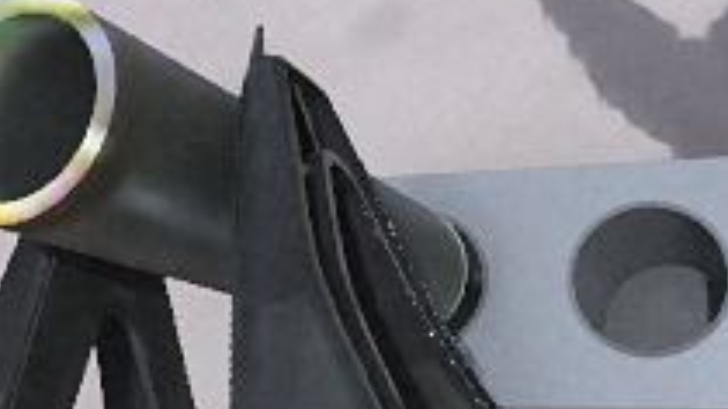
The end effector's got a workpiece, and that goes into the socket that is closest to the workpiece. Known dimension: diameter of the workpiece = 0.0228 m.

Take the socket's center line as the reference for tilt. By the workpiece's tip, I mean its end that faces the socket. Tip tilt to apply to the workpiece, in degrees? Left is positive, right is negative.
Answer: +4°
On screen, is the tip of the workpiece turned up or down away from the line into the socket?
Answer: up
